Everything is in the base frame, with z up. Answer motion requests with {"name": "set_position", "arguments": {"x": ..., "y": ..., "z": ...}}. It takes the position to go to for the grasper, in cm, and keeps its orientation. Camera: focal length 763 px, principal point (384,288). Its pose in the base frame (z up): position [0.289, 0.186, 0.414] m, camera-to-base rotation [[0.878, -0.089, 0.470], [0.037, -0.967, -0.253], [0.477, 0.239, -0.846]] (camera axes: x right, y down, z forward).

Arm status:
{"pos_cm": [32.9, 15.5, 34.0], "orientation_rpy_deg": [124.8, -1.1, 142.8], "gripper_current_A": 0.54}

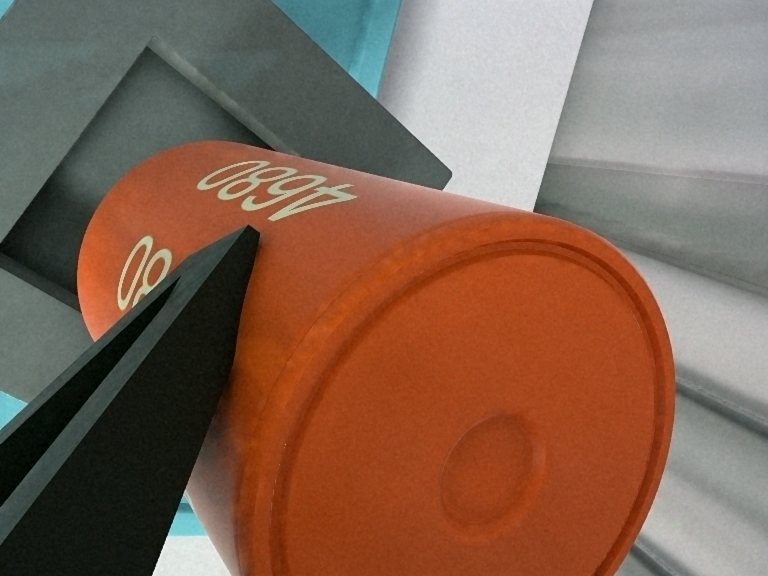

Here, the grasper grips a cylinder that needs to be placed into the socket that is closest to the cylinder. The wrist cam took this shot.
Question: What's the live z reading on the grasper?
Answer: 34.0 cm
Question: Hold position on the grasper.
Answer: {"name": "set_position", "arguments": {"x": 32.9, "y": 15.5, "z": 34.0}}
